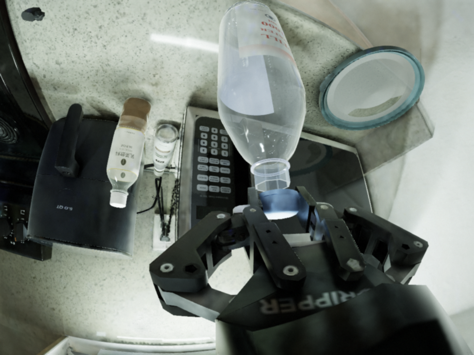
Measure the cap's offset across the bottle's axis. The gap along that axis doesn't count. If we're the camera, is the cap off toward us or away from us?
away from us
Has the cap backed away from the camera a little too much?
Yes
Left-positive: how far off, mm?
-3 mm
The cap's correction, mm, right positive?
-3 mm
